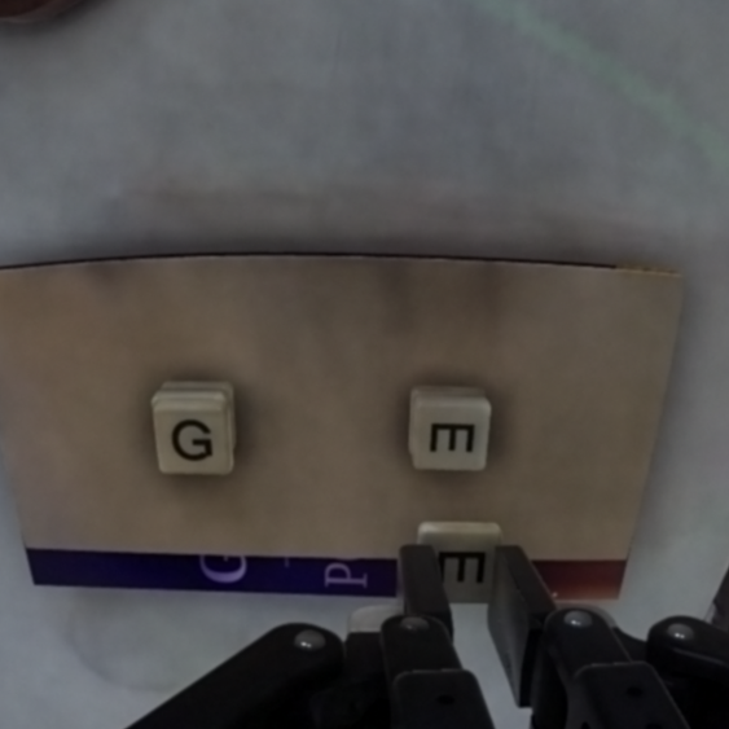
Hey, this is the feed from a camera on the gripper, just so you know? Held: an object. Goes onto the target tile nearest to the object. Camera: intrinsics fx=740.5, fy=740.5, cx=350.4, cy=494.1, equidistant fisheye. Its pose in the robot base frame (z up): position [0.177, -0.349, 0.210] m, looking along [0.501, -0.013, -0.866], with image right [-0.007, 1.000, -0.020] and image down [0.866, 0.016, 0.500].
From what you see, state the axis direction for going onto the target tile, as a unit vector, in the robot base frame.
[0.00, 0.00, -1.00]
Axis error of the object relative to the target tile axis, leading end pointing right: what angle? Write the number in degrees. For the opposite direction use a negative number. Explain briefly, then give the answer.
Leading end at (456, 559)
10 mm back along its center line: (462, 576)
If it were straight, that would be at (460, 584)
The difference has a component of 3.4 px right
At about 4.4 px/mm, that's 3.4 / 4.4 = 0.8 mm
Its back end leans asin(0.8 / 10) = 5° that way, so its leading end points left
Final answer: -5
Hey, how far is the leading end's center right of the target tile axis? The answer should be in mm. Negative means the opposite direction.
-4.8
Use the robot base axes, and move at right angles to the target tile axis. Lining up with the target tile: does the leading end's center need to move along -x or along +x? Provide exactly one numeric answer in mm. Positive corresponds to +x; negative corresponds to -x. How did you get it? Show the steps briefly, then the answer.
Move right ≈ 4.8 mm, along [-0.25, 0.97, 0.00]
Move farther from the camera ≈ -18.4 mm, along [0.97, 0.25, 0.00]
x: 4.8 × -0.25 + -18.4 × 0.97 = -19.0 mm
Final answer: -19.0
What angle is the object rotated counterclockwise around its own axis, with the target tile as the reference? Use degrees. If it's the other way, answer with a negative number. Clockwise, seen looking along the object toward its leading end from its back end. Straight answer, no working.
-1
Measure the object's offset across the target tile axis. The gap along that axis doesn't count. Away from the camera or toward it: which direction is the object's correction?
Toward the camera.
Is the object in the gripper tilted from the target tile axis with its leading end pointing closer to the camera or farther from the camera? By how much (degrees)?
12° farther
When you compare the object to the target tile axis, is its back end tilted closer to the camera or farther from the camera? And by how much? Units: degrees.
12° closer
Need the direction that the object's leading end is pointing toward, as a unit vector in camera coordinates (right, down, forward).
[-0.01, -0.30, 0.95]
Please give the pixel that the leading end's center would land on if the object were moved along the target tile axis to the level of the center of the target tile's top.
(446, 501)
